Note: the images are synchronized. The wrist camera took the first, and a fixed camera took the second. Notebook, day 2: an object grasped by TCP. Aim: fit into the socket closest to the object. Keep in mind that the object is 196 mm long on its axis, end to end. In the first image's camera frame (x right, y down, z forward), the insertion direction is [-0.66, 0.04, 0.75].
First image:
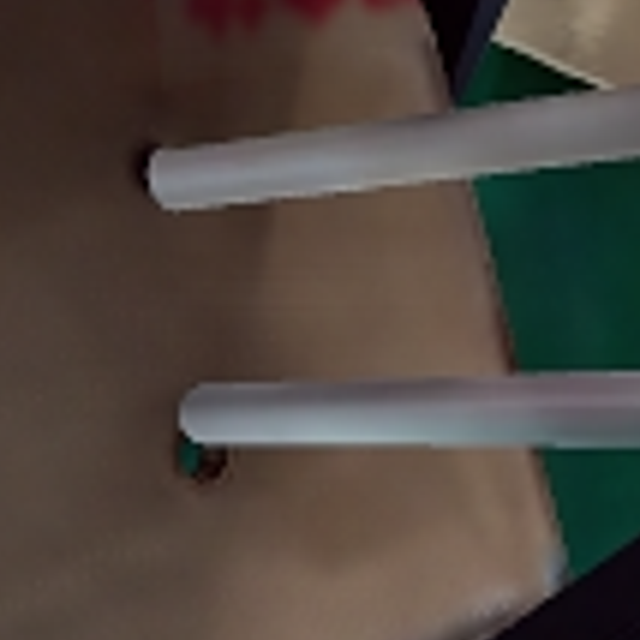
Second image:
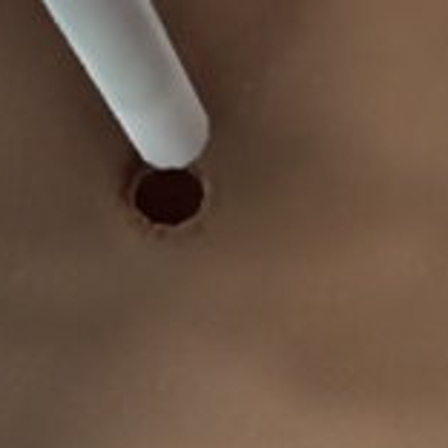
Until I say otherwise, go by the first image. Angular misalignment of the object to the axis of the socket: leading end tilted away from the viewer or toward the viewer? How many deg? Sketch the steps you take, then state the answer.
Leading end at (201, 414)
50 mm back along its center line: (548, 409)
If it were straight, that would be at (622, 408)
The difference has a component of 69.4 px toward the viewer
At about 11.23 px/mm, that's 69.4 / 11.23 = 6.2 mm
Its rear end leans asin(6.2 / 50) = 7° that way, so its leading end points away from the viewer
So: away, 7°

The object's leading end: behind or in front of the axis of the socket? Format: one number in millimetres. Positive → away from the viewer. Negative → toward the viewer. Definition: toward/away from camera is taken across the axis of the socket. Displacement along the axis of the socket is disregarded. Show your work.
Leading end at (201, 414), socket at (204, 454)
Gap along the axis ≈ 0.8 mm
Pushed straight in, it lands at (195, 414)
Its miss has a component of 8.8 px toward the viewer
Scale that way ≈ 10.32 px/mm
Offset = 8.8 / 10.32 = 0.9 mm
So: -0.9
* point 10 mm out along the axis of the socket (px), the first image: (276, 454)
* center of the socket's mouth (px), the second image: (168, 189)
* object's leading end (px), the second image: (172, 133)
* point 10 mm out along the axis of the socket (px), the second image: (165, 158)
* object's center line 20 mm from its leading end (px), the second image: (122, 44)
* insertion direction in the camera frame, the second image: [-0.08, 0.23, 0.97]
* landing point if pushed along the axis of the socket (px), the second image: (172, 136)

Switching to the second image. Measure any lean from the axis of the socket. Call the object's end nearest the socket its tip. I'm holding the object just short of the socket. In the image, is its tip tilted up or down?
Down

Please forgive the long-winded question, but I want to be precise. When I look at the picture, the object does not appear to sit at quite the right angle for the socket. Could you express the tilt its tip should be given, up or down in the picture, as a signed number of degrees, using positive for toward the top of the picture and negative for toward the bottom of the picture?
+2°
